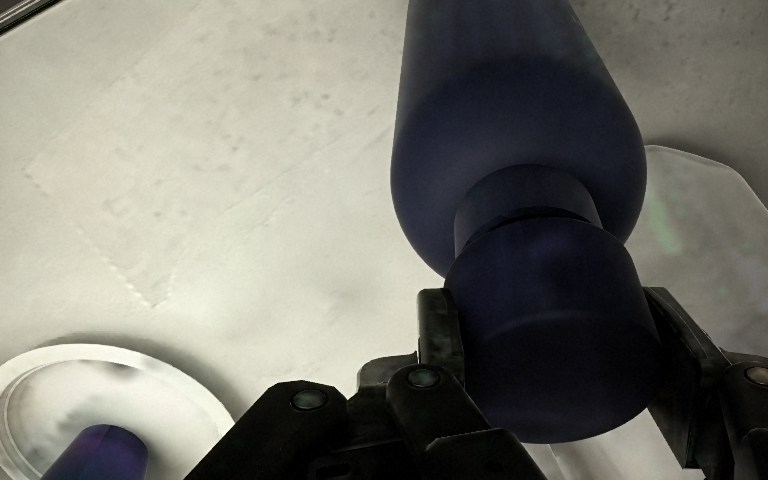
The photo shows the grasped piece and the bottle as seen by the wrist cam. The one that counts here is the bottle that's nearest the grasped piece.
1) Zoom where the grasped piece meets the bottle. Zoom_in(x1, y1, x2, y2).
zoom_in(320, 100, 690, 470)
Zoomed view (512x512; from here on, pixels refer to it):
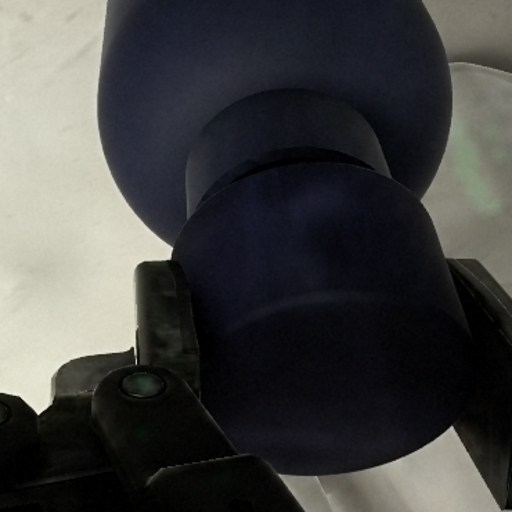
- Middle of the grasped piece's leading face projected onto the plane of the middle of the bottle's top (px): (295, 229)
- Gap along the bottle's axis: 8.4 mm
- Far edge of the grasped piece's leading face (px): (316, 340)
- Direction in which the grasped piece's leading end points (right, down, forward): [0.00, -0.67, 0.74]
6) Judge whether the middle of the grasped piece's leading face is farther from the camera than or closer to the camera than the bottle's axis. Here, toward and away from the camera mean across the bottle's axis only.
Closer
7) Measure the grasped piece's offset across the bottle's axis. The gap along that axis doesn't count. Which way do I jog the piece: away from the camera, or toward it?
away
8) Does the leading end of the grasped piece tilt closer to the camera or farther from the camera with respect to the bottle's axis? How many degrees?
Closer, 10 deg
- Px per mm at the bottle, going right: 6.0
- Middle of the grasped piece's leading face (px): (300, 258)
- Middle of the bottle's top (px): (296, 240)
